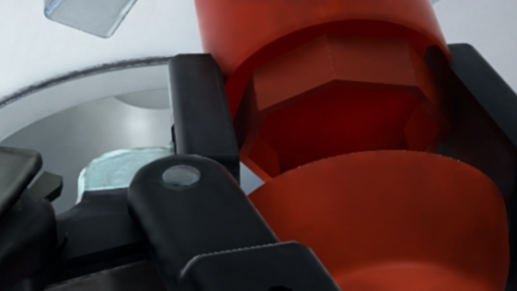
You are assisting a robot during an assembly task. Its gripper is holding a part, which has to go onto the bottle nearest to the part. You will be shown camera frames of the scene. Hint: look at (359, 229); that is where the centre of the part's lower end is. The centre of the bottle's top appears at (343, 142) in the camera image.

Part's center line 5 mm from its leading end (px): (366, 264)
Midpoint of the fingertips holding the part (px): (316, 104)
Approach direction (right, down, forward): [-0.02, -0.76, 0.65]
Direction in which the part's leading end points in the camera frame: [-0.01, -0.75, 0.66]
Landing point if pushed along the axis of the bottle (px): (338, 122)
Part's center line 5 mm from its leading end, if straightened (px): (366, 265)

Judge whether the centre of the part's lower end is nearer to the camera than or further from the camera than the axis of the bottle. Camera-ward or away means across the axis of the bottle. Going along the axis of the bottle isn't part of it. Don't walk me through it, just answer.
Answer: Nearer

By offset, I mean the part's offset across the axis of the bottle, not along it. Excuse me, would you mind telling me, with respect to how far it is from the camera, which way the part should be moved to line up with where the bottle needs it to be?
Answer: Farther from the camera

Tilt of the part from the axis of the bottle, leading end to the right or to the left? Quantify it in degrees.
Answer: Right, 0.4°

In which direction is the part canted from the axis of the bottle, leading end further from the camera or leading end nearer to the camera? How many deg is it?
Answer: Further, 0.8°
